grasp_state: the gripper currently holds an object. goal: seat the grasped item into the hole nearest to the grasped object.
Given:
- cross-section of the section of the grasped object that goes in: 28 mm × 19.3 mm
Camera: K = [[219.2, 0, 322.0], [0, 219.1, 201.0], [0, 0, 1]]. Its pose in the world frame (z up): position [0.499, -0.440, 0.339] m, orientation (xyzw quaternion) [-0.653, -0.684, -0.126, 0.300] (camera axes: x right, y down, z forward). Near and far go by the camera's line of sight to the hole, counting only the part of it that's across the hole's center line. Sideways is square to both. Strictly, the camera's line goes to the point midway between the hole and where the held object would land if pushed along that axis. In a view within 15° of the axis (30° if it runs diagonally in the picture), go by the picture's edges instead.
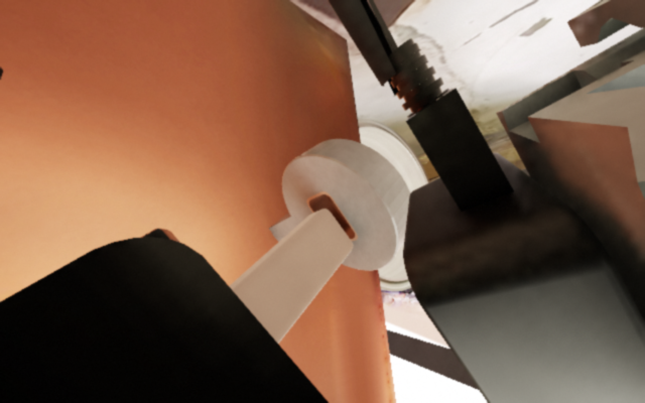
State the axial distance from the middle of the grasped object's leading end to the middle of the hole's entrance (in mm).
2.1 mm
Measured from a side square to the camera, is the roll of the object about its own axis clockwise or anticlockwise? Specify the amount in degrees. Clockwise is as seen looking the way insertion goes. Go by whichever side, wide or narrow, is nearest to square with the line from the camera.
clockwise, 18 degrees
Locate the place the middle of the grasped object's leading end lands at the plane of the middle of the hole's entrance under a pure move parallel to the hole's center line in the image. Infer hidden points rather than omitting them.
[335, 226]
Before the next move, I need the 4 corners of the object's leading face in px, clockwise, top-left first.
[312, 213], [328, 206], [356, 244], [337, 247]
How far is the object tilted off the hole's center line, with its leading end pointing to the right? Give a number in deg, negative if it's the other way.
0
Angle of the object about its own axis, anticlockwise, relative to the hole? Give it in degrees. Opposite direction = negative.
2
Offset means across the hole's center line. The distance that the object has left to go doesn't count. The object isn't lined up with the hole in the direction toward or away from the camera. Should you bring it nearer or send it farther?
Nearer
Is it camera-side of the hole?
No.
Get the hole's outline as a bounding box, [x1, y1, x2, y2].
[306, 192, 358, 241]
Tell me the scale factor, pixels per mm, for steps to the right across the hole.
1.8
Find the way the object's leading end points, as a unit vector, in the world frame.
[-0.64, 0.77, -0.02]
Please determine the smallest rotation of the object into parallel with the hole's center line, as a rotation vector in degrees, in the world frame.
[1, 1, 0]
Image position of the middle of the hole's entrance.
[330, 219]
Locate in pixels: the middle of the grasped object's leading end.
[333, 228]
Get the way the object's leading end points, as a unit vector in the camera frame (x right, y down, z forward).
[0.60, -0.53, 0.60]
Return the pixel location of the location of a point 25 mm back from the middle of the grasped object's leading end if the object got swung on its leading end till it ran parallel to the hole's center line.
[304, 258]
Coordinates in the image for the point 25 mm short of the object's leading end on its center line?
[304, 258]
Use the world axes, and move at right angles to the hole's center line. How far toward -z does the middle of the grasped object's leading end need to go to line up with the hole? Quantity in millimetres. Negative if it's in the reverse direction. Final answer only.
-0.2
